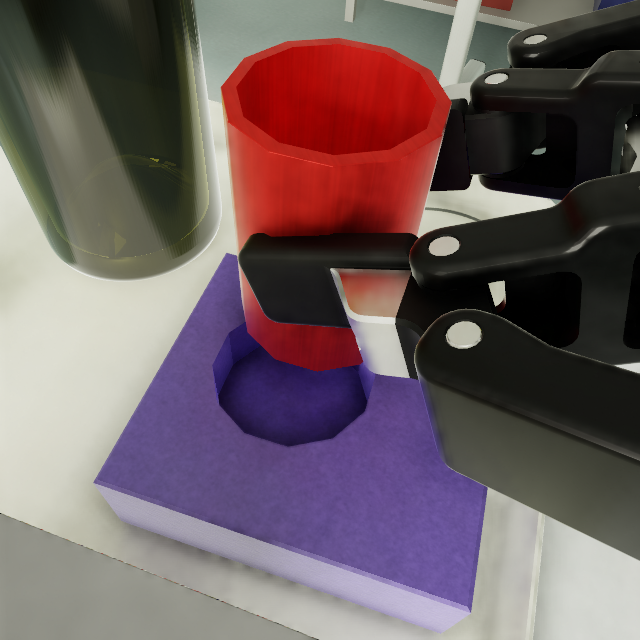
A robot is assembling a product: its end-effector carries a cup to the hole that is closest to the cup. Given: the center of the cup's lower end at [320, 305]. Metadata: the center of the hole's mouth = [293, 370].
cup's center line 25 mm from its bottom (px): [325, 243]
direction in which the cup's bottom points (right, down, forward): [-0.05, 0.61, 0.79]
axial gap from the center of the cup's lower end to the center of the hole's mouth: 8.8 mm
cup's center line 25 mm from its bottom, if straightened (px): [325, 244]
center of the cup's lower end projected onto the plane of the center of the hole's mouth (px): [319, 323]

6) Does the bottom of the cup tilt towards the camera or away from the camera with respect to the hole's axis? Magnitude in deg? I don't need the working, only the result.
1° towards

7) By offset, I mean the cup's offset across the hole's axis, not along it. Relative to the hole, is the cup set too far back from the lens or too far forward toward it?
Too far back from the lens, 17.0 mm.

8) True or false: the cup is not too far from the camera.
False
